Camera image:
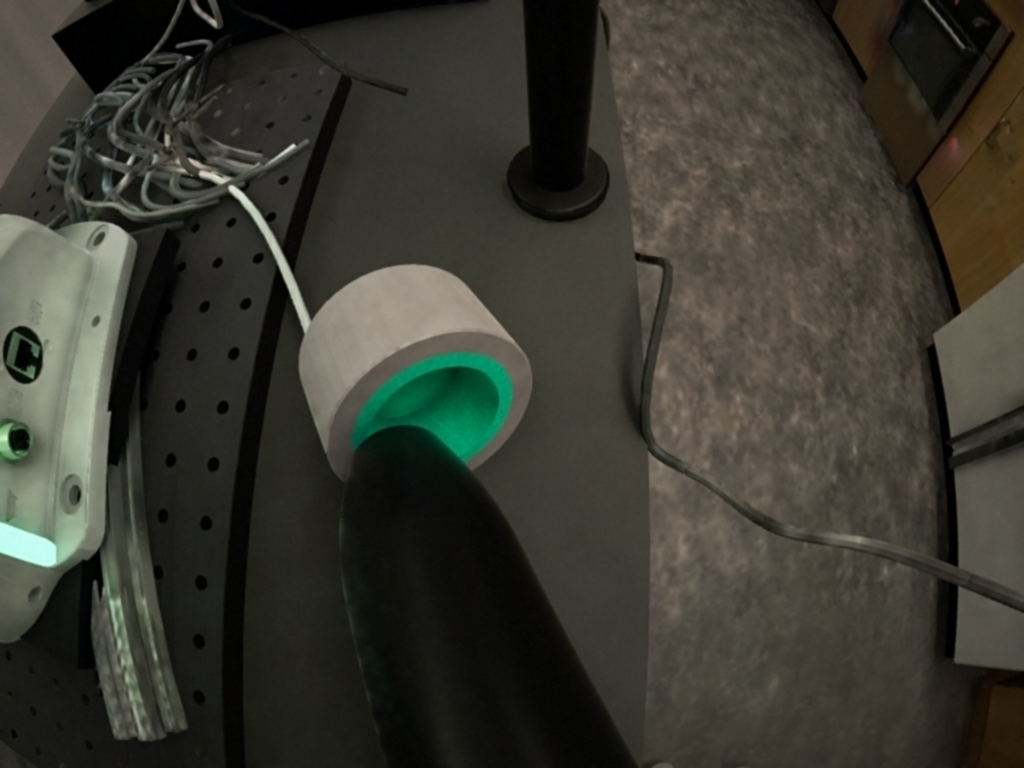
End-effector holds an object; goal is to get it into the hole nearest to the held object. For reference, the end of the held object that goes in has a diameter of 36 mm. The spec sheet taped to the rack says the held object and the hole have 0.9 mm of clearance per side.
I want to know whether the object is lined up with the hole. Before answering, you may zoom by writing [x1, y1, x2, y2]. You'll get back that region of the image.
[110, 158, 720, 768]
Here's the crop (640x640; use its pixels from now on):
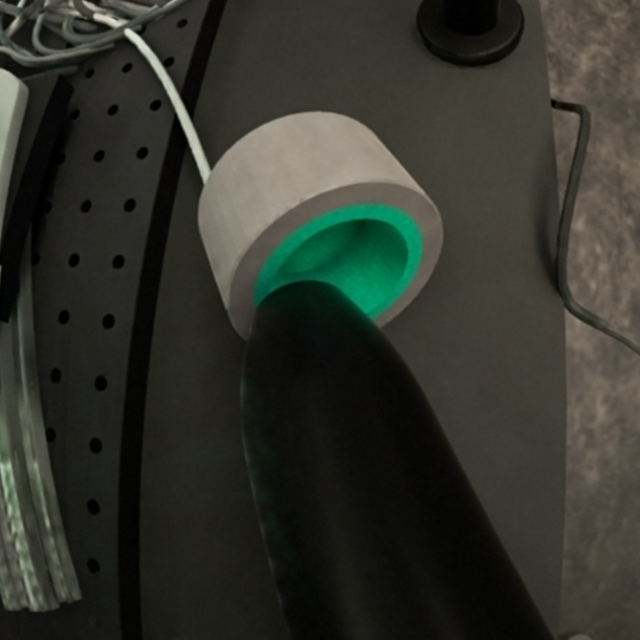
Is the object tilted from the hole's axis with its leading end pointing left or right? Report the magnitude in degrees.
6° right
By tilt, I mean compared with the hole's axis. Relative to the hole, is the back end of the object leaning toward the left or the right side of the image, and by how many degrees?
Toward the left side, 6 degrees
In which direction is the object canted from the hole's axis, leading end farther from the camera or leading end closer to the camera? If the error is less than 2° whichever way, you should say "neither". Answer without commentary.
Farther
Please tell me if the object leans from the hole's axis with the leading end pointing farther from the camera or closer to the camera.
Farther
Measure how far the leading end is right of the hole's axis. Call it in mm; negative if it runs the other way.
-13.4
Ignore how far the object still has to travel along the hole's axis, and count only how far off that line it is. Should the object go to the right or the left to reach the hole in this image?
The right
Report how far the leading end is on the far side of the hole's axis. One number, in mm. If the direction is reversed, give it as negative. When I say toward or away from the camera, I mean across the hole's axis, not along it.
0.4
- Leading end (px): (301, 316)
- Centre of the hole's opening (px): (341, 278)
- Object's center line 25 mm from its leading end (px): (325, 393)
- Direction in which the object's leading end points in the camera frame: [-0.36, -0.56, 0.75]
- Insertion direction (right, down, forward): [-0.49, -0.63, 0.61]
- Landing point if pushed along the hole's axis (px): (295, 305)
